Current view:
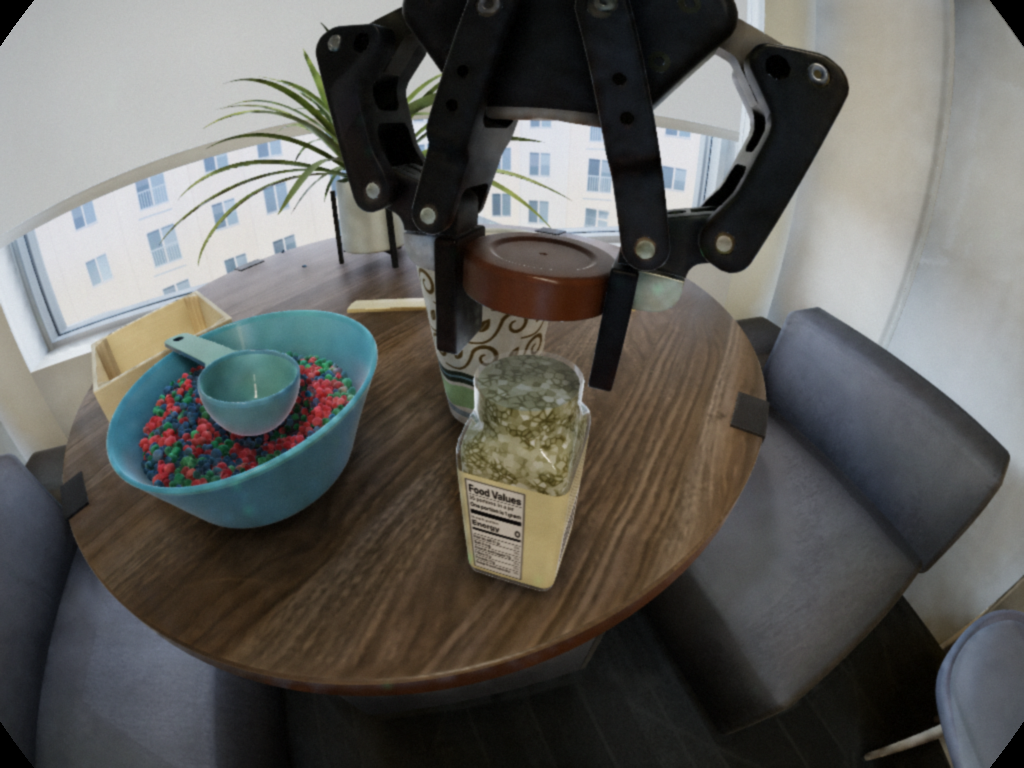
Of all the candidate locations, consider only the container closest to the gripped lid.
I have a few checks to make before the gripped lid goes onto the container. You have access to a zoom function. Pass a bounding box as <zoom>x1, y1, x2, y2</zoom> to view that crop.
<zoom>390, 190, 620, 420</zoom>
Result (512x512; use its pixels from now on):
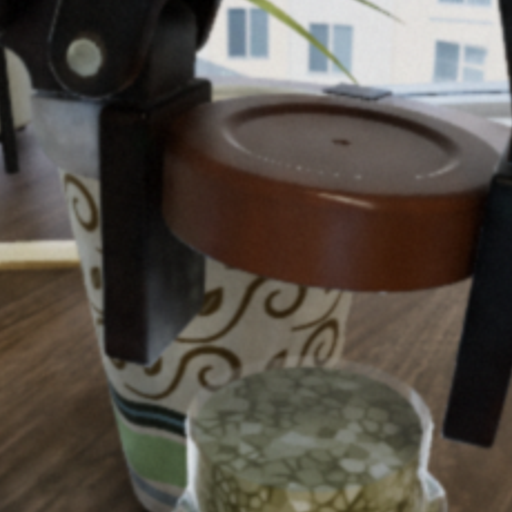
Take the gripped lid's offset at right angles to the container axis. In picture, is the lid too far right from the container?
Yes
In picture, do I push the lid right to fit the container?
No
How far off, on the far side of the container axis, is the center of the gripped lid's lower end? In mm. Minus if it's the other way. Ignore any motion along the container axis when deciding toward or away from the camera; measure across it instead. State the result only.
1
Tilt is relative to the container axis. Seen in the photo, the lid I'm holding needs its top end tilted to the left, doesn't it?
Yes
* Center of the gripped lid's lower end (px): (331, 219)
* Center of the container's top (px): (310, 415)
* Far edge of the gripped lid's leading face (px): (332, 164)
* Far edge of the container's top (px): (313, 353)
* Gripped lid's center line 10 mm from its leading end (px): (340, 148)
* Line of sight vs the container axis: 56°
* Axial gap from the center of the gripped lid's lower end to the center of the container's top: 31 mm
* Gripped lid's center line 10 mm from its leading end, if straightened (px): (333, 147)
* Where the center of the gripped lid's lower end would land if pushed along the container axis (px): (323, 413)
